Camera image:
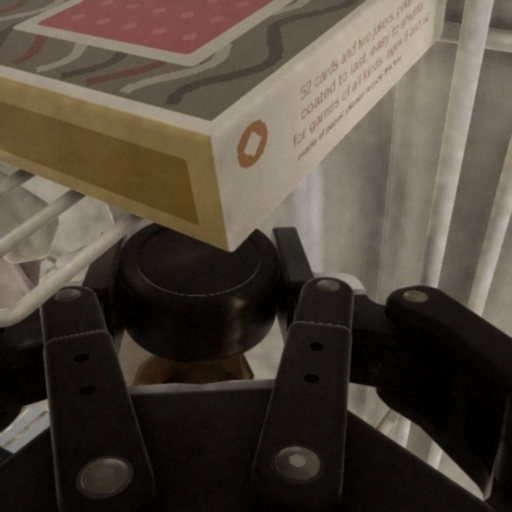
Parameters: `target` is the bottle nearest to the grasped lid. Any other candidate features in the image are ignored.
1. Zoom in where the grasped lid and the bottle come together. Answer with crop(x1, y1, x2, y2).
crop(90, 200, 400, 510)
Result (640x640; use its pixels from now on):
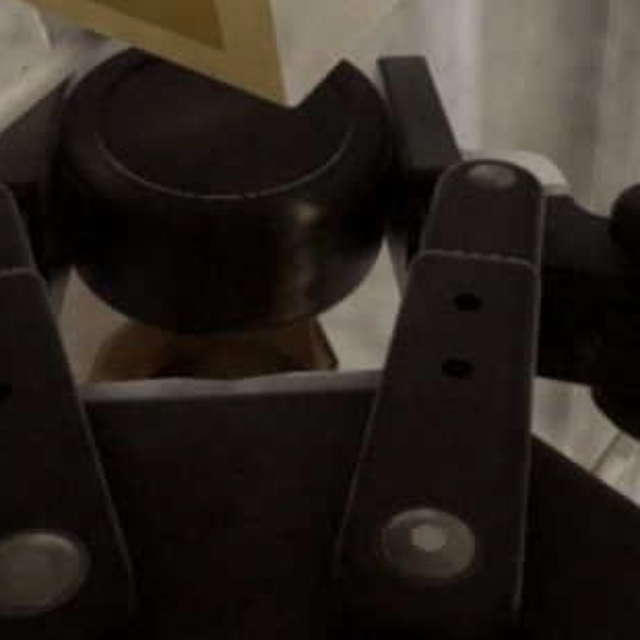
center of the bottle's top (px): (210, 379)
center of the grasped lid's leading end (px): (226, 221)
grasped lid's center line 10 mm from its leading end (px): (225, 165)
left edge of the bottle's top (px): (81, 413)
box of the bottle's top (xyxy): [83, 280, 336, 494]
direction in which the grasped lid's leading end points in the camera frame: [-0.04, 0.81, 0.58]
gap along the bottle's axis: 26.1 mm
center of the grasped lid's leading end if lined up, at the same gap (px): (180, 266)
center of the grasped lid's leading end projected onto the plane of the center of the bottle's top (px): (250, 335)
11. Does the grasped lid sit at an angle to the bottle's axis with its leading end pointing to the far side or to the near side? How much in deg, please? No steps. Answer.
5° to the near side
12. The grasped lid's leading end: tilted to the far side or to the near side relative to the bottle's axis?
near side
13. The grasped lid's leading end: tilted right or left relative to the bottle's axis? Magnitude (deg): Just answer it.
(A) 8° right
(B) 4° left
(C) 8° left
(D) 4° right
C
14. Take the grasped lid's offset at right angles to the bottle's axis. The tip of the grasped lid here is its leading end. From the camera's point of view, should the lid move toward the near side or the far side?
Toward the near side.
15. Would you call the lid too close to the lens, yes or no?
No
